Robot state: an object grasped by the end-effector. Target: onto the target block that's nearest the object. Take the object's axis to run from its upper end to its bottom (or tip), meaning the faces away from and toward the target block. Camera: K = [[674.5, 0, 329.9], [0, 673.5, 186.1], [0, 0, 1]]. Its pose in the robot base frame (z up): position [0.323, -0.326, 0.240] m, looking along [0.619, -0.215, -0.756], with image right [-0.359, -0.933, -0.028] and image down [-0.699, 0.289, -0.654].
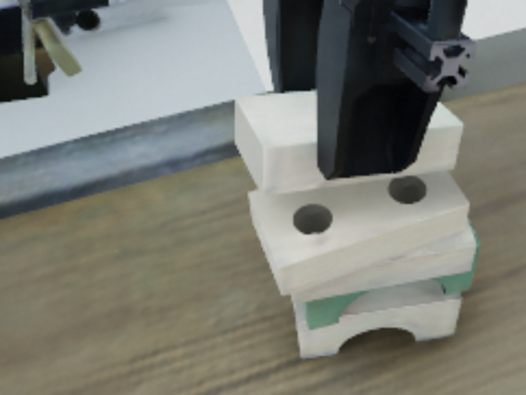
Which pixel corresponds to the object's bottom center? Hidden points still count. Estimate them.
(344, 156)
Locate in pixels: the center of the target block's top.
(357, 197)
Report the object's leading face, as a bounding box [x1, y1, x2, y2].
[233, 123, 456, 197]
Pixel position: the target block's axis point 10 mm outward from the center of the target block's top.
(357, 175)
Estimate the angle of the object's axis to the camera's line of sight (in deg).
60.1
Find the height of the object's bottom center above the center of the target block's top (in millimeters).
9
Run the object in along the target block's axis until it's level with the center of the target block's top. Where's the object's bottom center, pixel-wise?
(345, 178)
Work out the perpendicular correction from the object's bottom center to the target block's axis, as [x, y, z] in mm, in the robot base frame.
[-8.7, -0.5, 0.0]
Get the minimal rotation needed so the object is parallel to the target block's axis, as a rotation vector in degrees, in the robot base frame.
[-12, -13, 0]
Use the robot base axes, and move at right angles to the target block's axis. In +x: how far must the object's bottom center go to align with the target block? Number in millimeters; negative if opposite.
-9
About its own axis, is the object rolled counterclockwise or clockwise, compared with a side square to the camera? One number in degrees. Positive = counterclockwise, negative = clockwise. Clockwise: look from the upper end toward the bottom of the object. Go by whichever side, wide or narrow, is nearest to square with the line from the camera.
25.3
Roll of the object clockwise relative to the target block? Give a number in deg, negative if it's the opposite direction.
0.4
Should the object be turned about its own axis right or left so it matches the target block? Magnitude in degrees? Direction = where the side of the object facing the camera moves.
0.4° right
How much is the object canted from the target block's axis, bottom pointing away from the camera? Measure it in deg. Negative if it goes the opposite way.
-16.5
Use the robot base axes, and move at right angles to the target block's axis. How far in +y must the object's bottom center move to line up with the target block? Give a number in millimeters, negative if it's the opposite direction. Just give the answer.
-1
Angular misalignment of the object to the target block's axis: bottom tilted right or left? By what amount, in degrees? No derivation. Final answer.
6.1° left
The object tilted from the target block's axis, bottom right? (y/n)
No
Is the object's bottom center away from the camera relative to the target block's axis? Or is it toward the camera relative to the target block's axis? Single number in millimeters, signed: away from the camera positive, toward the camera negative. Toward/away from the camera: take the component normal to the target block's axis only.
8
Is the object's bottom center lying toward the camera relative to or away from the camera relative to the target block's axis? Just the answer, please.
Away
